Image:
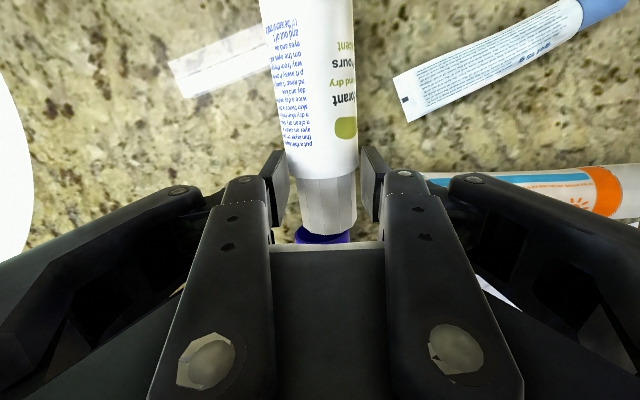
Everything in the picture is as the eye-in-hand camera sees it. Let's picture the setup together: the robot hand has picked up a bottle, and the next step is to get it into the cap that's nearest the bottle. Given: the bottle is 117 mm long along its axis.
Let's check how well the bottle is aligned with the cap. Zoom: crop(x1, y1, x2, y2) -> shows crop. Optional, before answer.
crop(170, 0, 560, 390)
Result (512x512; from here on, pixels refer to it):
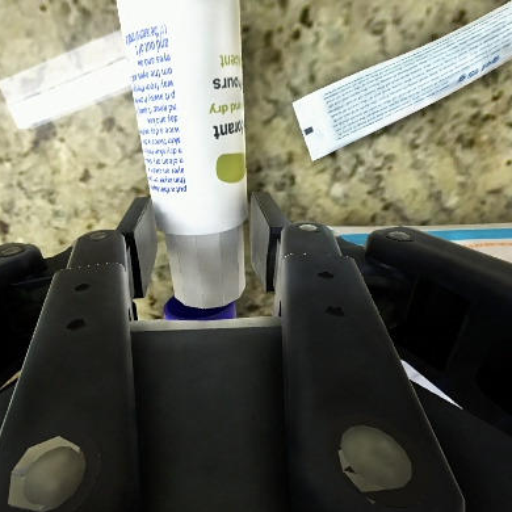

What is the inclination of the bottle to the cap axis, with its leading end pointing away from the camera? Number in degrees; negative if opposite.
9

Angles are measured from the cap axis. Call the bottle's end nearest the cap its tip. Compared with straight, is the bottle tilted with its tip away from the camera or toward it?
It's tilted with its tip away from the camera.

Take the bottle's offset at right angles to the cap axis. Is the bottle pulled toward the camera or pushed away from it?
pulled

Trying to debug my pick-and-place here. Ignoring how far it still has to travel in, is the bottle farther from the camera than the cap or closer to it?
Closer

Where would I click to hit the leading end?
[209, 287]

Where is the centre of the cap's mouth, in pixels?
[199, 302]

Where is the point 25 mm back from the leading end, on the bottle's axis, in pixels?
[203, 237]

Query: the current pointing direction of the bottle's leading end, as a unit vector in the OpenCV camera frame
[0.11, 0.88, 0.47]

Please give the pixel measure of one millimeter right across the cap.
1.9

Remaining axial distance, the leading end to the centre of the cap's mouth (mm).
14.1 mm

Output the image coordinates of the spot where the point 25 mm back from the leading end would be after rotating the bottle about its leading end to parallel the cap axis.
[203, 234]

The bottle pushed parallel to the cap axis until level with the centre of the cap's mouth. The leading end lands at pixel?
[212, 314]
